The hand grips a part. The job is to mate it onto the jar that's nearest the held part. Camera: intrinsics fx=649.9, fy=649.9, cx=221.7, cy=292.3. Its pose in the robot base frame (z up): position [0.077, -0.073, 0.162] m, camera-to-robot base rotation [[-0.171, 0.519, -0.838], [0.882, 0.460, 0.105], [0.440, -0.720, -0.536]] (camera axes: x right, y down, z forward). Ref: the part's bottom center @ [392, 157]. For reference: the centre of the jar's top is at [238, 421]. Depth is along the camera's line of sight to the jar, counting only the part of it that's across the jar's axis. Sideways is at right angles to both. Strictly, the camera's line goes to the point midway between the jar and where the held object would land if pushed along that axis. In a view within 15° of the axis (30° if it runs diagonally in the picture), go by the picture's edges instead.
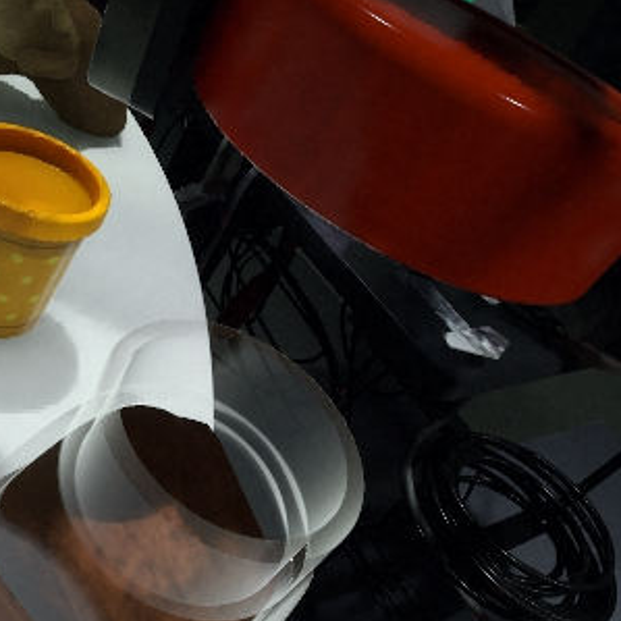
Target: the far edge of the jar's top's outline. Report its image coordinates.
[285, 353]
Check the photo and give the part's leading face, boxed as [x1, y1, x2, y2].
[192, 48, 585, 308]
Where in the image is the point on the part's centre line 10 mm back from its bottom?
[450, 68]
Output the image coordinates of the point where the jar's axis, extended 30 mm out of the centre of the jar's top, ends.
[368, 246]
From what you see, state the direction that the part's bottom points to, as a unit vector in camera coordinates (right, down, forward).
[-0.39, 0.73, 0.56]
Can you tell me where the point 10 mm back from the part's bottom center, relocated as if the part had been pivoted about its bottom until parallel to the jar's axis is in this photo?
[454, 69]
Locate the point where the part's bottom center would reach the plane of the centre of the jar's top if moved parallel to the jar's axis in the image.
[227, 394]
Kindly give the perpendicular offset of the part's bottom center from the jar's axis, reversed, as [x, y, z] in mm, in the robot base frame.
[3.7, 2.4, 0.0]
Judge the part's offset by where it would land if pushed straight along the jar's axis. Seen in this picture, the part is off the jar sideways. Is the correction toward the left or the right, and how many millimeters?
Toward the right, 3 mm
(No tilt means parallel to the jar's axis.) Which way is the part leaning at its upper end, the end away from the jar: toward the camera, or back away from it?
Toward the camera
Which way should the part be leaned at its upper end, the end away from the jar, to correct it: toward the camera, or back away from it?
Back away from it
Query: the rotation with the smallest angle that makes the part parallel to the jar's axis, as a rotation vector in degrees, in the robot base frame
[-3, -2, 0]
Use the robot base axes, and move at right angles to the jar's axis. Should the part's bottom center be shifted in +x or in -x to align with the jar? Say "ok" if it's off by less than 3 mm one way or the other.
+x
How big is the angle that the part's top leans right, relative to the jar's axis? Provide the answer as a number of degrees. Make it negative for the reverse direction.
-2.3
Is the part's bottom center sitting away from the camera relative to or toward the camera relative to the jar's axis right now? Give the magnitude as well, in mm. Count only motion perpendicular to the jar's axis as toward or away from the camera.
Away, 3 mm
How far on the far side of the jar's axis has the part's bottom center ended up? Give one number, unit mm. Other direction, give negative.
+3
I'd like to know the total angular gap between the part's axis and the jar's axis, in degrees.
3.2°
